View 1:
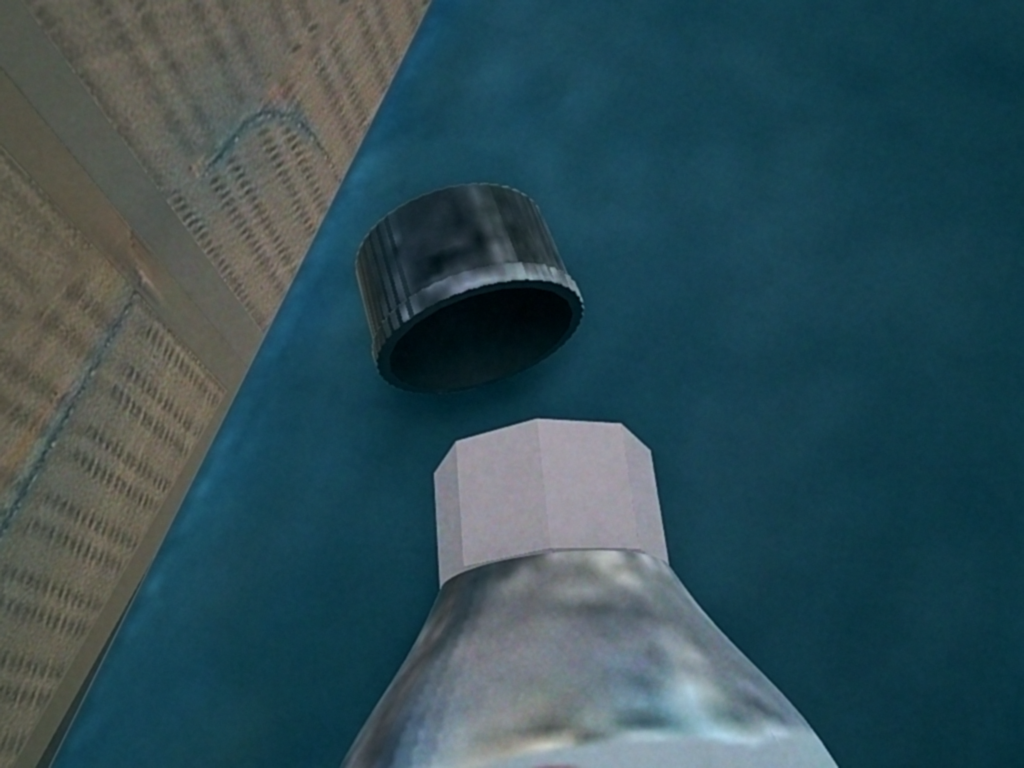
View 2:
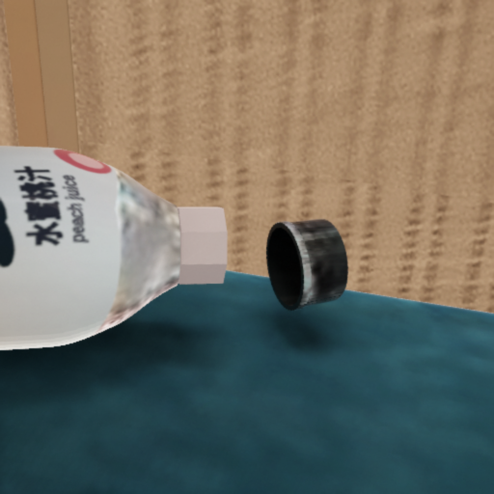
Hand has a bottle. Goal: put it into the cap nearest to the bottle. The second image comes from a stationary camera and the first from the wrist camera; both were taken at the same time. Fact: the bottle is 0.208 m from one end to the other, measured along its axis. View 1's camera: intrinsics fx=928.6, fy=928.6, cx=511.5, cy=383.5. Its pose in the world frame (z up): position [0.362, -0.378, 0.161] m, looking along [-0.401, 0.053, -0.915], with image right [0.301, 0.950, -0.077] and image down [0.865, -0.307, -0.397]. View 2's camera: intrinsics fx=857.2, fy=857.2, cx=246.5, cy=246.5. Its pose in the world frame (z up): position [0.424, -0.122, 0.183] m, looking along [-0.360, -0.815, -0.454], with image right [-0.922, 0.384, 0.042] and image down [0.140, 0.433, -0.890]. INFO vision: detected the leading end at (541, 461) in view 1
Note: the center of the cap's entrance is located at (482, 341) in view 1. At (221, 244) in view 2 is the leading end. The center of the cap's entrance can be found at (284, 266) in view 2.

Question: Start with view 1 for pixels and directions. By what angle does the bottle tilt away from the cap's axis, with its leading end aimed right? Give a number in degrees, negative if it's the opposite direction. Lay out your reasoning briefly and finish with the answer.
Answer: Leading end at (541, 461)
30 mm back along its center line: (568, 703)
If it were straight, that would be at (622, 692)
The difference has a component of 55.2 px left
At about 8.61 px/mm, that's 55.2 / 8.61 = 6.4 mm
Its rear end leans asin(6.4 / 30) = 12° that way, so its leading end points right
Final answer: 12

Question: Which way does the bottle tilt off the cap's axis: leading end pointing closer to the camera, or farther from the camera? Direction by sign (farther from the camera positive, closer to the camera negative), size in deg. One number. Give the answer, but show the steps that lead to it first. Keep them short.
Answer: If it were straight, the bottle would be seen about 71° from end-on
It's seen about 69° from end-on
Its rear end leans 71 - 69 = 2° closer to the camera, so its leading end points farther from the camera
Final answer: 2

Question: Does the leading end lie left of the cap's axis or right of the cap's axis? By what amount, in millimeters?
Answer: 2.4 mm right

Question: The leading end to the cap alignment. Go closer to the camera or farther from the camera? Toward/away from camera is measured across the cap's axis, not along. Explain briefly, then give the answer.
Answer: View 1: leading end at (541, 461), cap at (482, 341)
View 2: leading end at (221, 244), cap at (284, 266)
Let g be the gap along the axis, d the offset away from view 1's camera, and s the offset to the right in view 1
s ≈ 2.4 mm
In view 1 it looks 17.1 mm out along the axis: 0.89 g + 0.45 d = 17.1
In view 2 it looks -11.1 mm across the axis (down is positive): 0.88 d + 0.47 s = -11.1
Solving: g = 26.2 mm, d = -13.9 mm
Final answer: Farther
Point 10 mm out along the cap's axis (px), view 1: (501, 397)
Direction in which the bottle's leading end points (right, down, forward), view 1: [-0.09, -0.90, 0.43]
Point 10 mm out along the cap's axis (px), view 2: (259, 270)
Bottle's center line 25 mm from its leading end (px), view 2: (149, 245)
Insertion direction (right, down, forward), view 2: [0.92, -0.14, 0.36]
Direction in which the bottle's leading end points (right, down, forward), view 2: [0.98, -0.02, 0.19]
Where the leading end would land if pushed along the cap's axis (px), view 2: (288, 234)
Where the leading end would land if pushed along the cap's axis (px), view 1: (483, 294)
